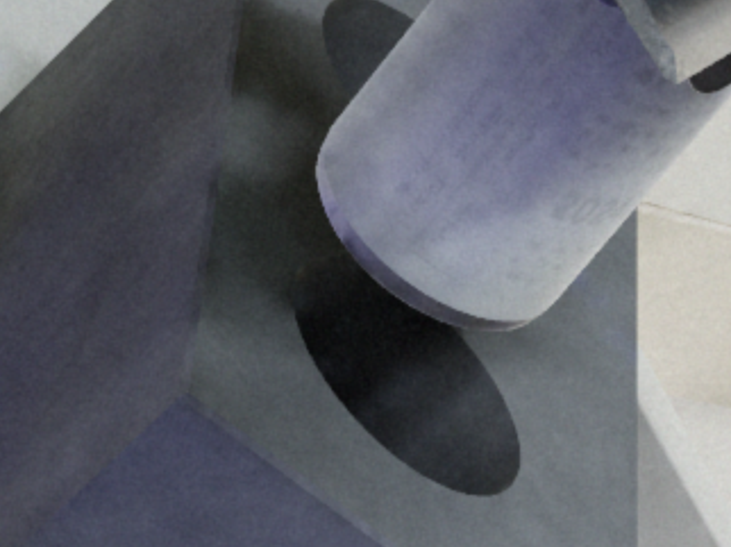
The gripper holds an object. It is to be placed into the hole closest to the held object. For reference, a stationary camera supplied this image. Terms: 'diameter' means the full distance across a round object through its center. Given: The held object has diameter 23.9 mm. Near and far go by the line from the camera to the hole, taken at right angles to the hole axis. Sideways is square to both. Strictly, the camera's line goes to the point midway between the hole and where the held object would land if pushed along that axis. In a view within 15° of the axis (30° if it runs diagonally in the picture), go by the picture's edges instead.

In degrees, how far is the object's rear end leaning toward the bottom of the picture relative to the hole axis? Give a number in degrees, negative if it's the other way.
-6.1
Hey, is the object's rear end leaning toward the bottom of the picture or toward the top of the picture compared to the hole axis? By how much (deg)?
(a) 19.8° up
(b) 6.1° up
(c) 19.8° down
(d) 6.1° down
b
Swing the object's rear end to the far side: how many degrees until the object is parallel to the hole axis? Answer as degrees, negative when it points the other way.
8.6
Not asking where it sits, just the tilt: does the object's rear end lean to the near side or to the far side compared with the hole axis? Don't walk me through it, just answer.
near side
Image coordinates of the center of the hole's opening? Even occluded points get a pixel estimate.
[407, 374]
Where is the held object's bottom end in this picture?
[426, 234]
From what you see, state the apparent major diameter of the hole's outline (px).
303 px
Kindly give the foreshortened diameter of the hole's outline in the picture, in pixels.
133 px
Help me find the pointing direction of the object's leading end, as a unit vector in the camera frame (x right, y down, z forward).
[-0.57, 0.63, 0.53]
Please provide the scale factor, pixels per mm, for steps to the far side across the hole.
5.2
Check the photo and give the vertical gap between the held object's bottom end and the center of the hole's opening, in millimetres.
9.1 mm
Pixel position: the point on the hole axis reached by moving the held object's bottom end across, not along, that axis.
[479, 308]
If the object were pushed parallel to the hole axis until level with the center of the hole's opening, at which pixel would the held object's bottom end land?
[355, 300]
